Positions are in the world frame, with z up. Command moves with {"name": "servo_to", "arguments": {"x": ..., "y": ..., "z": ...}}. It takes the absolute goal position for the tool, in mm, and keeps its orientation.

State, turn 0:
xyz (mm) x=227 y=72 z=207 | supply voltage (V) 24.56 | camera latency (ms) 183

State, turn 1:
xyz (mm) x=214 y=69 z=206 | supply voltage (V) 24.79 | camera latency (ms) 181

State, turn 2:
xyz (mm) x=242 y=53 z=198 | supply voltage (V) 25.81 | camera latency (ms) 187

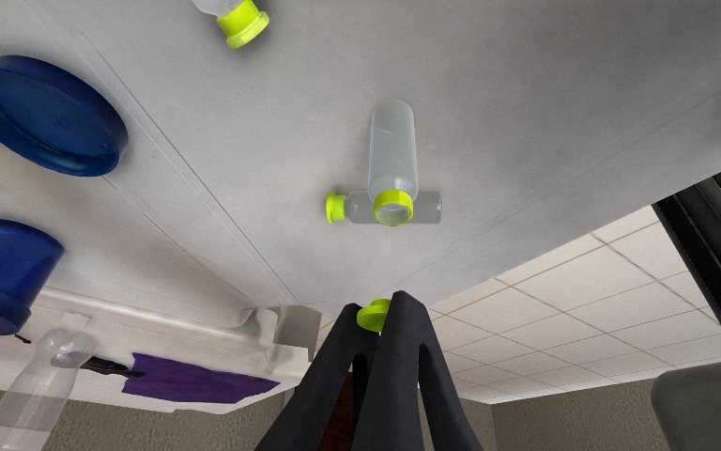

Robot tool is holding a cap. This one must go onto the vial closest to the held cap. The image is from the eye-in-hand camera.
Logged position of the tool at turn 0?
x=227 y=72 z=207
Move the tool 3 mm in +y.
{"name": "servo_to", "arguments": {"x": 242, "y": 56, "z": 198}}
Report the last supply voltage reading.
25.81 V
